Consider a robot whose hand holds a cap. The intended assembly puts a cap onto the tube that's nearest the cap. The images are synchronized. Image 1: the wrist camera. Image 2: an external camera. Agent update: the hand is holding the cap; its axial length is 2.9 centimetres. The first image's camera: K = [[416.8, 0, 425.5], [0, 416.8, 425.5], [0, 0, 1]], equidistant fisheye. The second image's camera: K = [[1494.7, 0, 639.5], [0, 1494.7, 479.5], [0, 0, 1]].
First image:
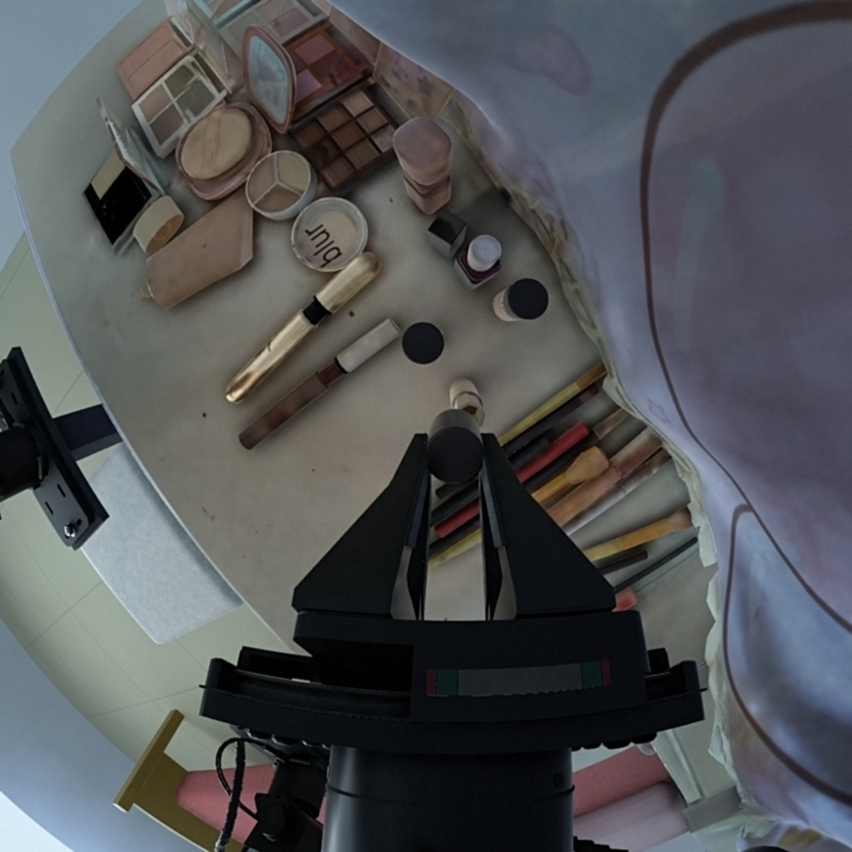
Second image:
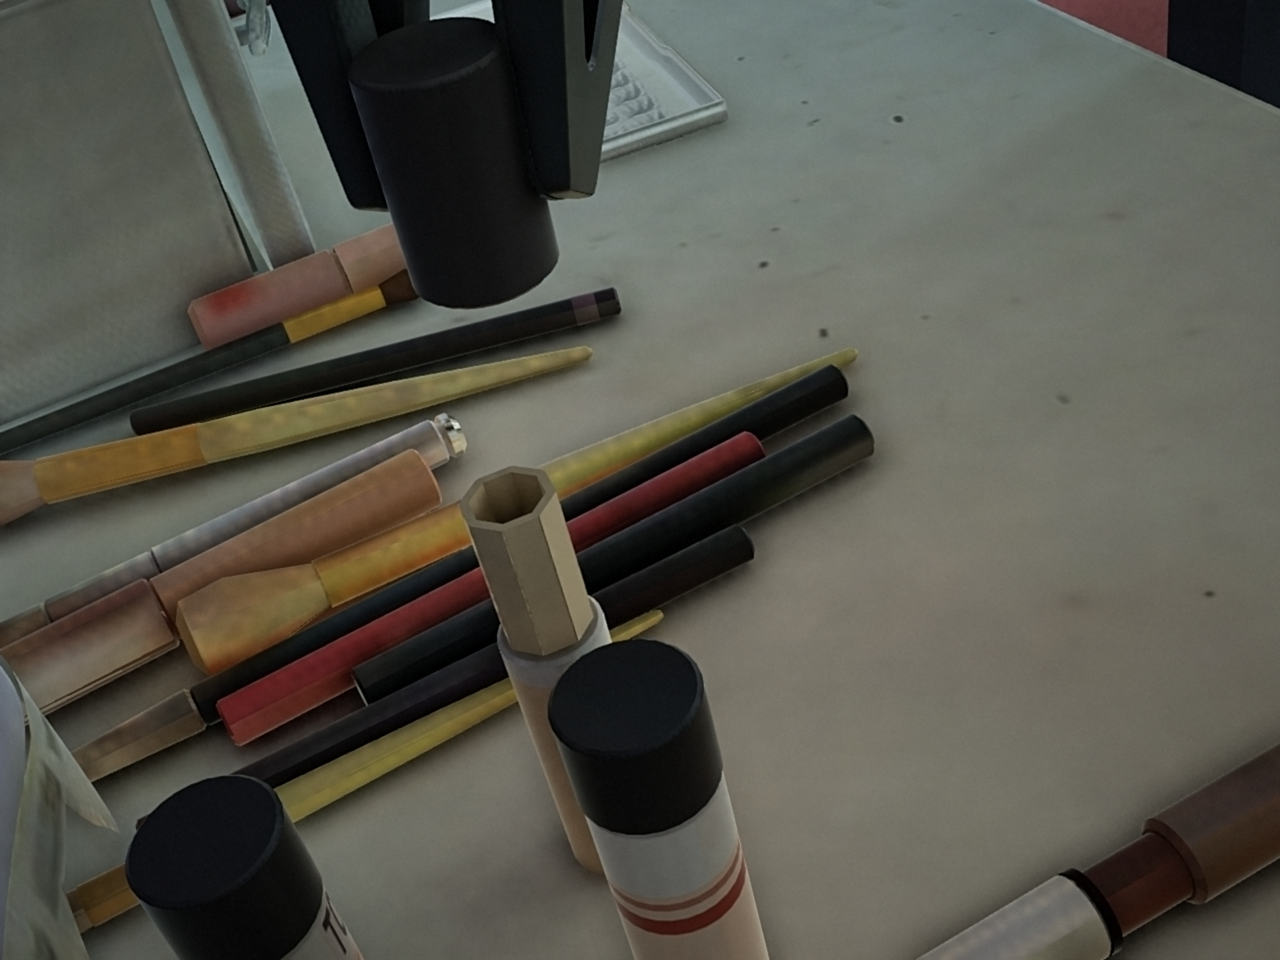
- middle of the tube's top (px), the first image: [469, 417]
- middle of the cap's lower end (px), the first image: [454, 432]
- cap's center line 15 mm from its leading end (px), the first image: [454, 444]
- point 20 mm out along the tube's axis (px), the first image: [472, 427]
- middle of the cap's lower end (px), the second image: [487, 270]
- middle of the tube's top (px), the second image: [507, 497]
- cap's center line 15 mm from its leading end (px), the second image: [457, 161]
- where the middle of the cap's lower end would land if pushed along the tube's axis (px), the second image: [557, 505]
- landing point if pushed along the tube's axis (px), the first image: [452, 412]
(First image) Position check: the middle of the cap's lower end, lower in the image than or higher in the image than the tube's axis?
higher
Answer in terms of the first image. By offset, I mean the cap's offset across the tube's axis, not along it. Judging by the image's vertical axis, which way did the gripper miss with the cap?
Up
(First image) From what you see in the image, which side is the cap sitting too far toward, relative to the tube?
The left
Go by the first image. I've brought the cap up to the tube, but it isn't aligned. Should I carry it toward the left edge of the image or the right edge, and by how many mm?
The right edge, 8.0 mm
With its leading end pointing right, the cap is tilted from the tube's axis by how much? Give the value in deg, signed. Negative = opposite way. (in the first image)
1
